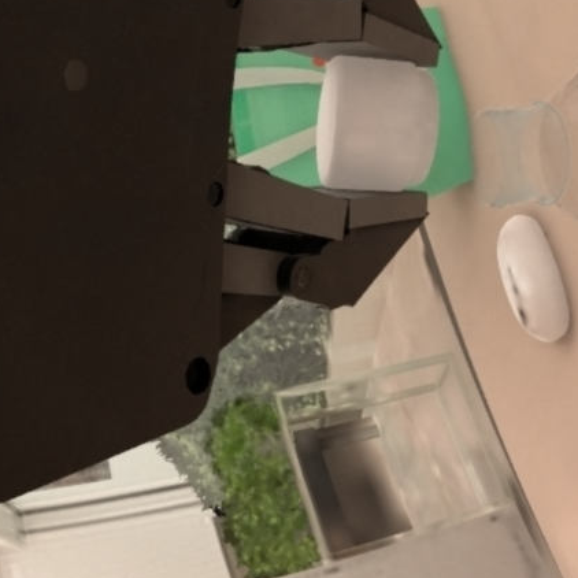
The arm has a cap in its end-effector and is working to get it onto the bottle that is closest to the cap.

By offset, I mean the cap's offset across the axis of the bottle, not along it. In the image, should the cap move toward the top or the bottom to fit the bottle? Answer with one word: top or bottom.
bottom
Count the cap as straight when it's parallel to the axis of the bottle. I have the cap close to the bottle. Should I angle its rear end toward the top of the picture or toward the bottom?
Bottom
